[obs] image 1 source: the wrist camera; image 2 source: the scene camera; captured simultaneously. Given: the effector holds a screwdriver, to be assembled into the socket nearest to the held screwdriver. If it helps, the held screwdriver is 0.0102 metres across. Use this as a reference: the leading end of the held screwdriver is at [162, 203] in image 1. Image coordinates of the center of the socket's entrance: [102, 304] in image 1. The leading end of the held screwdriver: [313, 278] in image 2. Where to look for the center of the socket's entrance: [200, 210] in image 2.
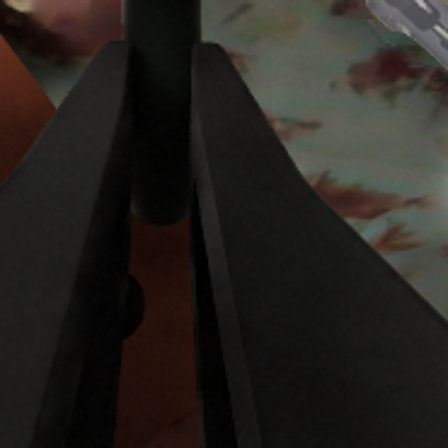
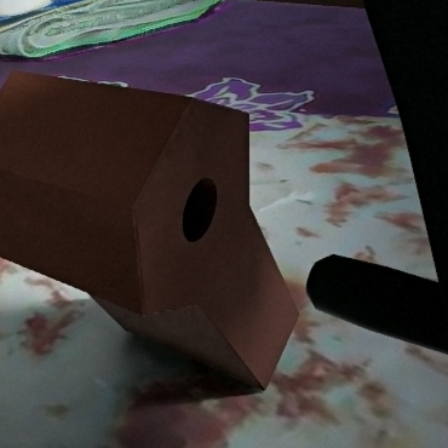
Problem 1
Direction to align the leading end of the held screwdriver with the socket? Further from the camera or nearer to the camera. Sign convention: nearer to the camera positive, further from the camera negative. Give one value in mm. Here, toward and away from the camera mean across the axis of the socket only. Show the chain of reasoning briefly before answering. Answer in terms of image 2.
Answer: Image 2: leading end at [313, 278], socket at [200, 210]
Image 1: leading end at [162, 203], socket at [102, 304]
Let g be the gap along the axis, d the offset away from image 2's camera, and s the offset downward in image 2
s ≈ 6.1 mm
In image 2 it looks 20.0 mm out along the axis: 0.9 g + 0.43 d - 0.01 s = 20.0
In image 1 it looks 8.6 mm across the axis (right is positive): -0.78 d + 0.63 s = 8.6
Solving: g = 25.2 mm, d = -6.1 mm
So: -6.1

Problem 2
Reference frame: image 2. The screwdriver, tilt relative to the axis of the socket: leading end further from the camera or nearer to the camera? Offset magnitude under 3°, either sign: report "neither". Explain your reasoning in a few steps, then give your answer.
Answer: If it were straight, the screwdriver would be seen about 73° from end-on
It's seen about 75° from end-on
Its tail end leans 75 - 73 = 2° further from the camera, so its leading end points nearer to the camera
So: neither

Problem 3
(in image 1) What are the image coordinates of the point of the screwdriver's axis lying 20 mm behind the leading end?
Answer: [162, 110]

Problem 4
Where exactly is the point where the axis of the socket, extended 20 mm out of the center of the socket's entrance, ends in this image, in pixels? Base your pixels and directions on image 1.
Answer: [99, 234]

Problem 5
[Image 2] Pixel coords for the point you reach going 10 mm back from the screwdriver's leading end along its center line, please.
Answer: [379, 298]

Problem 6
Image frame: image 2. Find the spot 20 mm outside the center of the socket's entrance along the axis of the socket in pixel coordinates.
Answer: [303, 238]

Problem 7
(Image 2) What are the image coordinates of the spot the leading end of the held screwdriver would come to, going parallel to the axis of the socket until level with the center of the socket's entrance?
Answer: [177, 236]

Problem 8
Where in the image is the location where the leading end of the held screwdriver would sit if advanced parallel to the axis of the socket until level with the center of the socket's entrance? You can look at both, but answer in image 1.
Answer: [158, 295]
